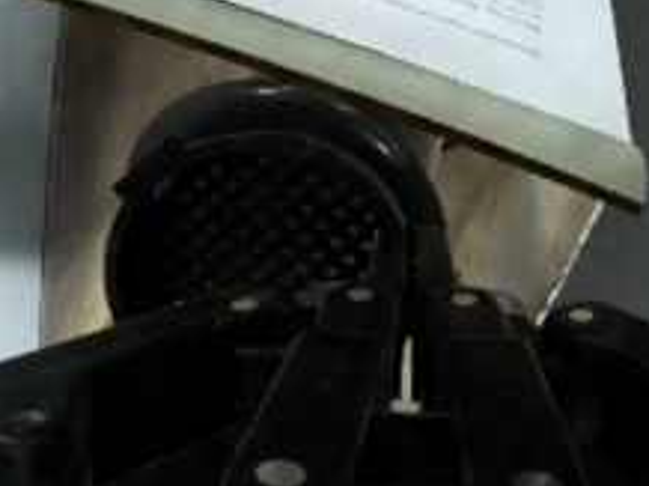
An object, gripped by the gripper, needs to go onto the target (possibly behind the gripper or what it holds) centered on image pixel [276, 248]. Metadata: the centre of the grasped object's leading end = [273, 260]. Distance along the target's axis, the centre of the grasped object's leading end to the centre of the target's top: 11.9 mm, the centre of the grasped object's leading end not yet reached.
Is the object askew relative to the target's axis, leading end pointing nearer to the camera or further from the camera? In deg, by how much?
13° further

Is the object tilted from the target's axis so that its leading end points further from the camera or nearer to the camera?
further

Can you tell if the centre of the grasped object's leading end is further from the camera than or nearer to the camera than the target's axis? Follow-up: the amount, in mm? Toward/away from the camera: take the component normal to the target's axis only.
6.7 mm nearer

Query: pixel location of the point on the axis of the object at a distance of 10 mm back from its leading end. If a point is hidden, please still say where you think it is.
[259, 279]

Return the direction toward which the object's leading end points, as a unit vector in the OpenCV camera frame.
[0.35, -0.27, 0.90]

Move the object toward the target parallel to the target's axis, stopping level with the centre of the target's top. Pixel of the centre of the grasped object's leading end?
[288, 230]

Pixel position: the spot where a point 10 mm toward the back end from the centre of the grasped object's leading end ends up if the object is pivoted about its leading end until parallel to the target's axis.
[259, 288]
